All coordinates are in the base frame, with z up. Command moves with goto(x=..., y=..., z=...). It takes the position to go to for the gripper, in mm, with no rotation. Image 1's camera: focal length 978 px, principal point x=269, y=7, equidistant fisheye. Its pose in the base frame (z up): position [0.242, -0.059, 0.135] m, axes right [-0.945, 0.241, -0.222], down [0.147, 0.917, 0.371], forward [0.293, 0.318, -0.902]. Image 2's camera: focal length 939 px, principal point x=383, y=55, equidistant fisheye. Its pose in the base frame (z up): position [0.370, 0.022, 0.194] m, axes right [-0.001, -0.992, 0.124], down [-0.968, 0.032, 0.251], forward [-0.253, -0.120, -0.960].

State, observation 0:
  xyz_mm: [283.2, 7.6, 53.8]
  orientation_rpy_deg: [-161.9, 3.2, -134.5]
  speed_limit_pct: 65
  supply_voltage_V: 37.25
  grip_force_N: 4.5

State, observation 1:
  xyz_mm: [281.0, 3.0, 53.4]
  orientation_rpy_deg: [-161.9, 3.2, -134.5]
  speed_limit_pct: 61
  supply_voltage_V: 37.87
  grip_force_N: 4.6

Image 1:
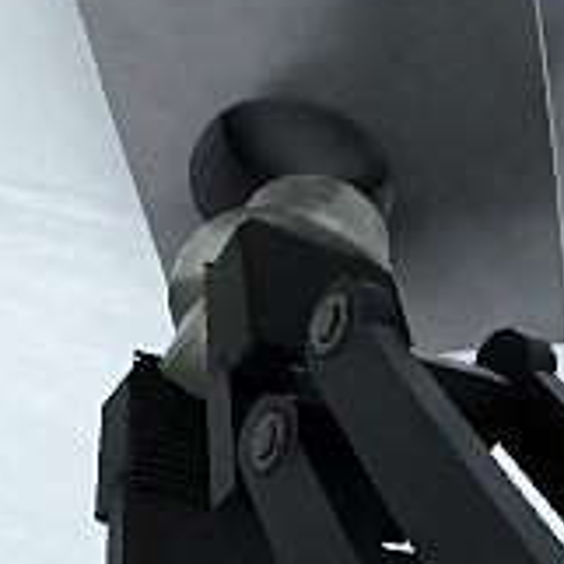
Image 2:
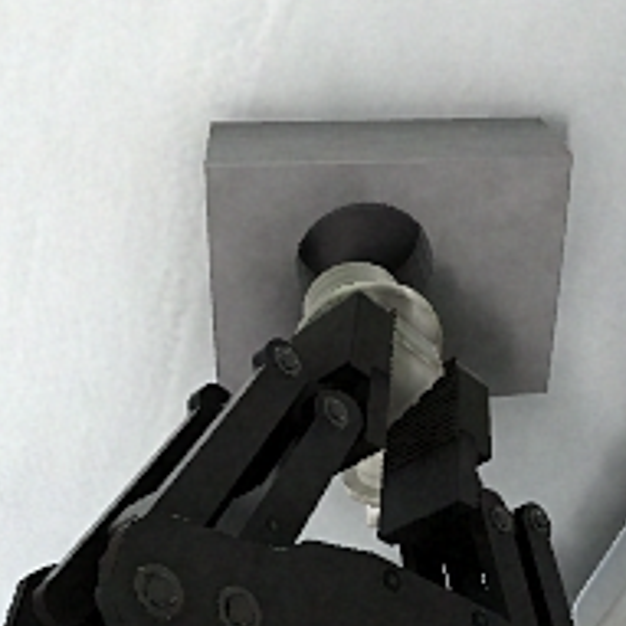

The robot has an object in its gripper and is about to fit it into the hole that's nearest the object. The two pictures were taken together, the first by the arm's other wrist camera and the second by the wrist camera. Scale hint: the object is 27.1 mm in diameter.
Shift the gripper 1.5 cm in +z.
goto(x=281.0, y=3.0, z=68.4)
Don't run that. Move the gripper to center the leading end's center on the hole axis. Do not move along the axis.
goto(x=285.5, y=-0.3, z=53.4)
